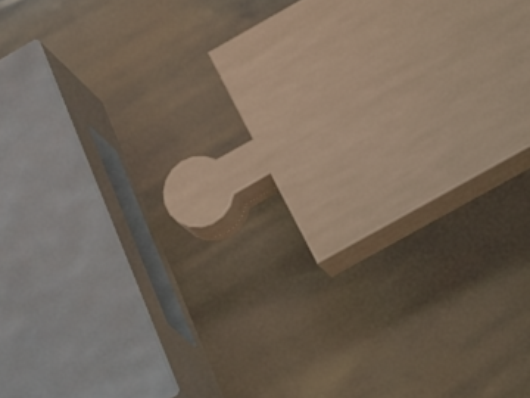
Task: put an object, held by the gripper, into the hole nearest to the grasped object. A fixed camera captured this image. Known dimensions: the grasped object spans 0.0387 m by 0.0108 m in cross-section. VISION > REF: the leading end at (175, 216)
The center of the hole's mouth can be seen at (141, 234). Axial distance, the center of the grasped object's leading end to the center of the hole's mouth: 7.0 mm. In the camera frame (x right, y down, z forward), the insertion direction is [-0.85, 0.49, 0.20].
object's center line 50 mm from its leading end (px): (454, 60)
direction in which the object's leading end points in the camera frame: [-0.86, 0.49, 0.14]
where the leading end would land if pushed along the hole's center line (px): (137, 237)
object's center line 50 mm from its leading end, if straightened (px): (453, 59)

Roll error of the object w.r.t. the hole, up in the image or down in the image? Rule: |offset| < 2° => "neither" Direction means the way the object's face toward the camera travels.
down

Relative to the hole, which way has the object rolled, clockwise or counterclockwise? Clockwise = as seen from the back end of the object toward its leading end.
counterclockwise

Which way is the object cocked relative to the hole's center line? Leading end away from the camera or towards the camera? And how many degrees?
towards, 3°

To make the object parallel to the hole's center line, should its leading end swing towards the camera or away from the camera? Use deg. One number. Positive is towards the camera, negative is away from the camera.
-3

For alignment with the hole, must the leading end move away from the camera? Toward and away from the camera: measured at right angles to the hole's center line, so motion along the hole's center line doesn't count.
yes
